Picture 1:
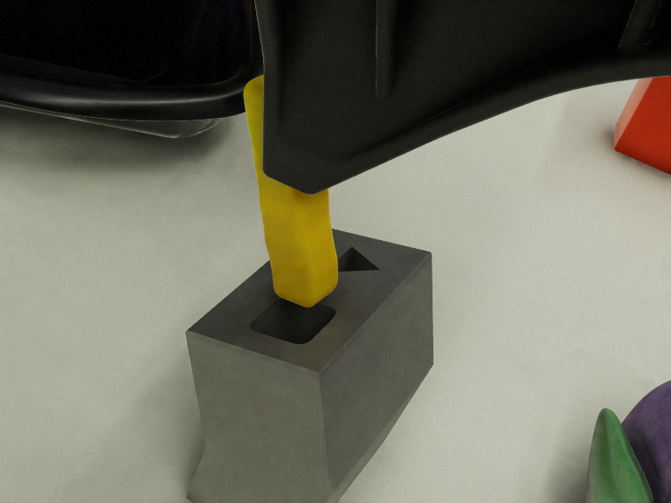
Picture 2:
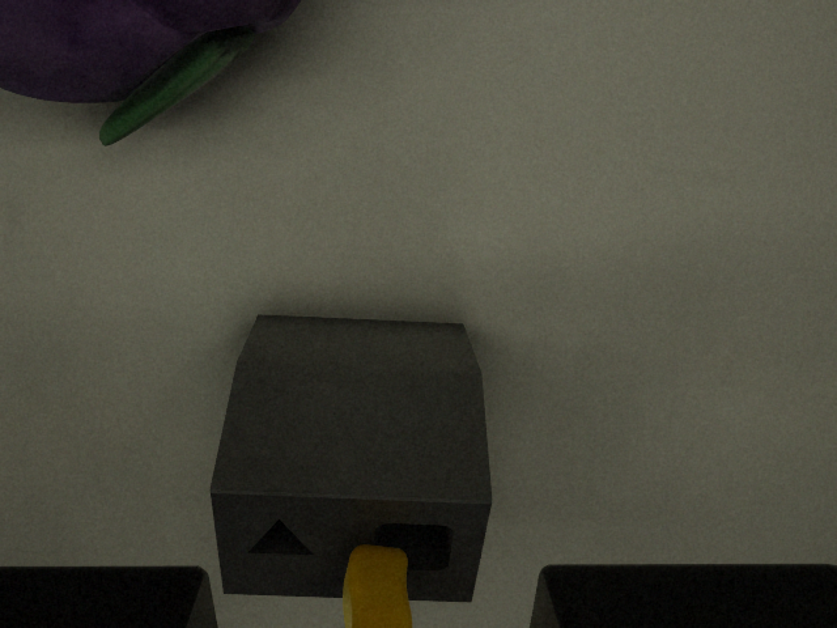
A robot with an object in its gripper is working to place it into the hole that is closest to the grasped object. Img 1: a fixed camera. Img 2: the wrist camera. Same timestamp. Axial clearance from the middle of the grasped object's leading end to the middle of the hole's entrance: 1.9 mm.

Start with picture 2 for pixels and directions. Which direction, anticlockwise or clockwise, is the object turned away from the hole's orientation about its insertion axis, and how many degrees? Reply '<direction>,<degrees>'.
clockwise,7
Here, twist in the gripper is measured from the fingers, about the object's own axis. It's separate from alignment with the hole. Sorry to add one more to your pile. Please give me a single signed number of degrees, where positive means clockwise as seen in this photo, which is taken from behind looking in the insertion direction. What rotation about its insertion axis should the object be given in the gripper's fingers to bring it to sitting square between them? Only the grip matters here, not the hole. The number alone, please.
-10
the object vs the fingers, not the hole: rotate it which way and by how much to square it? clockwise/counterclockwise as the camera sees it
counterclockwise, 10°
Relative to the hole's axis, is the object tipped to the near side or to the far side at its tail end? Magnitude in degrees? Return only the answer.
1 degree to the far side
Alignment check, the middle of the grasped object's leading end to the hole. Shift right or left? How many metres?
0.0072 m right
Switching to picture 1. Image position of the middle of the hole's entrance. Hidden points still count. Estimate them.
x=293, y=319
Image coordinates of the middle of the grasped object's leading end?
x=306, y=295
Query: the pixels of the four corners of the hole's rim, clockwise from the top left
x=244, y=328, x=283, y=293, x=341, y=309, x=304, y=347
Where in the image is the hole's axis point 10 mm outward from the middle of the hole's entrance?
x=289, y=281
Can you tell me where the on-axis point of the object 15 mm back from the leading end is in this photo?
x=300, y=239
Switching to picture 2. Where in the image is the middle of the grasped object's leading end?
x=376, y=556
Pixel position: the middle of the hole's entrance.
x=412, y=547
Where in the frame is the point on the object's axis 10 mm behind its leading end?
x=375, y=602
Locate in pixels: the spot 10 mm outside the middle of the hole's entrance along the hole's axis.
x=412, y=591
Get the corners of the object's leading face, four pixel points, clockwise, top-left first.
x=354, y=538, x=407, y=543, x=397, y=574, x=346, y=569
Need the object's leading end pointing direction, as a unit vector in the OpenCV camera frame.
[-0.02, -0.67, 0.74]
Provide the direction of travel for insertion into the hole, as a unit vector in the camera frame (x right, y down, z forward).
[-0.01, -0.66, 0.75]
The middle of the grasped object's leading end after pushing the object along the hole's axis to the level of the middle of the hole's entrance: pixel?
x=376, y=548
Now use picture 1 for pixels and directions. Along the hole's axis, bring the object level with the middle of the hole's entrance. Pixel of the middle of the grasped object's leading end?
x=307, y=302
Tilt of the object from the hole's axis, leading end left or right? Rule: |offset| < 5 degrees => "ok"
ok
